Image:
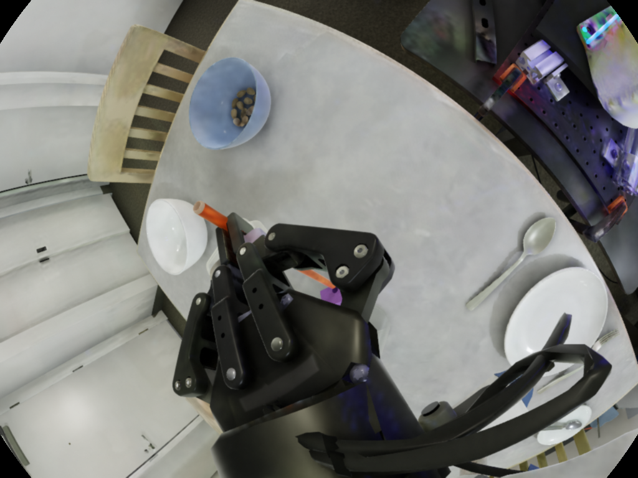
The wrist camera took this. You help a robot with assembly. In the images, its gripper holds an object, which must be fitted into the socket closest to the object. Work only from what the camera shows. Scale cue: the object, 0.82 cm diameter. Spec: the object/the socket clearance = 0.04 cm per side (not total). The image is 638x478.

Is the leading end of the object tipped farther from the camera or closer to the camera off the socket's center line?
Farther
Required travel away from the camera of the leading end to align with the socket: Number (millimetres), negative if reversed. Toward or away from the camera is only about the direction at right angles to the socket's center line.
1.9
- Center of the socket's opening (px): (334, 289)
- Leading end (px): (332, 285)
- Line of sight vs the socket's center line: 38 degrees
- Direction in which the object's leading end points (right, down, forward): [0.39, 0.35, 0.85]
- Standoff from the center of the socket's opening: 10.6 mm
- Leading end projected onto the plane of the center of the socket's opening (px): (337, 288)
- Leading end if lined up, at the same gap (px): (330, 287)
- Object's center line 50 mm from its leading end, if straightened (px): (309, 272)
